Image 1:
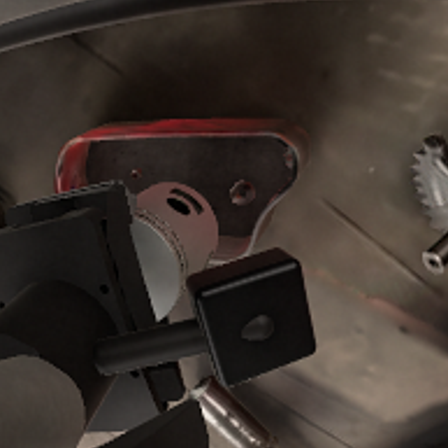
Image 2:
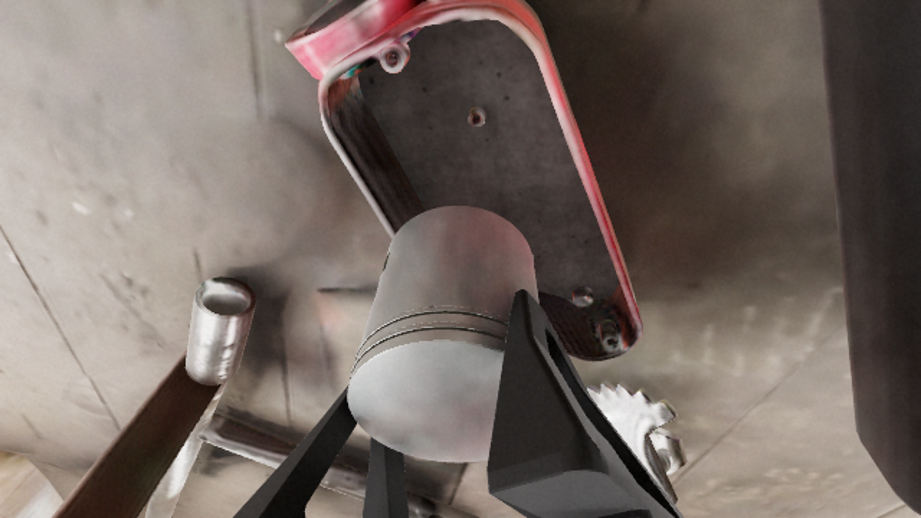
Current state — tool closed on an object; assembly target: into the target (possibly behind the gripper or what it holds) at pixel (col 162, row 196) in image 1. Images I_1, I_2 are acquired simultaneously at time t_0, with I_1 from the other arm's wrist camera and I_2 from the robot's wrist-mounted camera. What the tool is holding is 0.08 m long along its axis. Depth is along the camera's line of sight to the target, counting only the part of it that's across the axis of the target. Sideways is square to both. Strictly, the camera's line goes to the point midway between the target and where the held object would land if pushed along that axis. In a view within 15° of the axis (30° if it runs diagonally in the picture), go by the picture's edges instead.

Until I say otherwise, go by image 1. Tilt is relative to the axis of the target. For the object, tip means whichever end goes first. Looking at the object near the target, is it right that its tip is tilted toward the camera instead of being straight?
No

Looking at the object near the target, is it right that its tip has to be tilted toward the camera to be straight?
Yes

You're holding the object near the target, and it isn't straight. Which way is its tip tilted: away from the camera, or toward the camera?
away

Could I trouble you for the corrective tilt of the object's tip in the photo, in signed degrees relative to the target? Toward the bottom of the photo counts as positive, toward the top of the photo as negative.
-2°

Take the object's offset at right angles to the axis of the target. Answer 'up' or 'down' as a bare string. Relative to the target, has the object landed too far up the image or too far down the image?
down

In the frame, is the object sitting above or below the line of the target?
Below

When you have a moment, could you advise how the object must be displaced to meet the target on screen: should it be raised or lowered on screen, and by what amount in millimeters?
Raised, 21.9 mm
